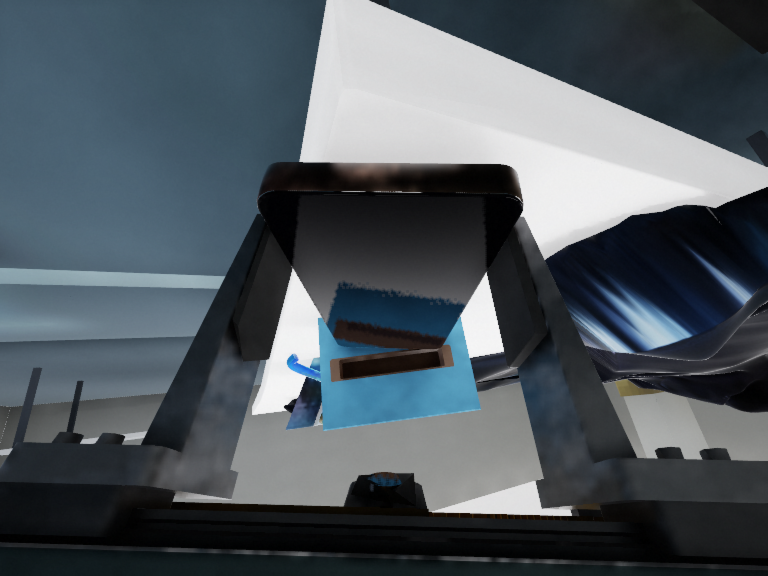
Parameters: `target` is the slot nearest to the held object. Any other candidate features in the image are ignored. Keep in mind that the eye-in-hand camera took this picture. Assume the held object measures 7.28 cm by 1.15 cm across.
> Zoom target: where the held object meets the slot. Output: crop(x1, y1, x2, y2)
crop(170, 150, 520, 500)
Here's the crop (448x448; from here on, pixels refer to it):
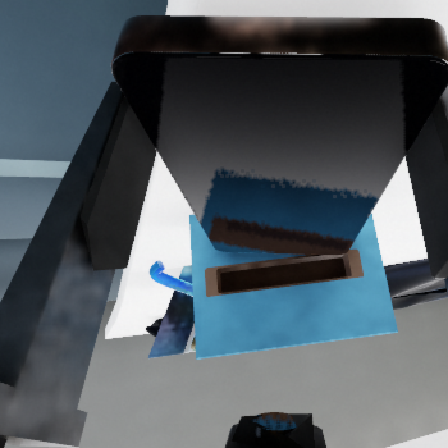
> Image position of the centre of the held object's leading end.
(281, 243)
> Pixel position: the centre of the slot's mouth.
(283, 272)
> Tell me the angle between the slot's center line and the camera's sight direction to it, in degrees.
8°
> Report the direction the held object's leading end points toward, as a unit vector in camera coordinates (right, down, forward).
[0.02, 0.42, 0.91]
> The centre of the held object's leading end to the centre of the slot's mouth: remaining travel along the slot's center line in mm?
Hard to tell from nearly end-on: roughly 0 to 12 mm. A look from the side would help.
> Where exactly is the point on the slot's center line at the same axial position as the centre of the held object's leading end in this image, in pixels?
(283, 271)
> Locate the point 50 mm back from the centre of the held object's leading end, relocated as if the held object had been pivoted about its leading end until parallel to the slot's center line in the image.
(282, 220)
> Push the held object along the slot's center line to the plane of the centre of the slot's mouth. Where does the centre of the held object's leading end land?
(281, 245)
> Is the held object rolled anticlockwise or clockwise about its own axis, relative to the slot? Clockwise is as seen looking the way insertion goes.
clockwise
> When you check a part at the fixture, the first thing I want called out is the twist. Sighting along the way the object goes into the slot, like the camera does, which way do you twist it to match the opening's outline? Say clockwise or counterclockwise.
counterclockwise
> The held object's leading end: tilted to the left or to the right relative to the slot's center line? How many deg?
0°
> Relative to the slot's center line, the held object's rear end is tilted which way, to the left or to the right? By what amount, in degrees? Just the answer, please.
0°
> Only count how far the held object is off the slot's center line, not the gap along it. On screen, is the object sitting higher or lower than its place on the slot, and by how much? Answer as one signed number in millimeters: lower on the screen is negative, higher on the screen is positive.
+15.2 mm
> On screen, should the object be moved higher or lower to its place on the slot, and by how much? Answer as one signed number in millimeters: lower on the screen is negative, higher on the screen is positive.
-15.2 mm
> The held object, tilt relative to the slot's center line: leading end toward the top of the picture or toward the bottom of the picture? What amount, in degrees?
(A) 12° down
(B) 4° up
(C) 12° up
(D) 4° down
D
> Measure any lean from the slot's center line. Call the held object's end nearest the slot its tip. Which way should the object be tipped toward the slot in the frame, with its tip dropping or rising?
rising
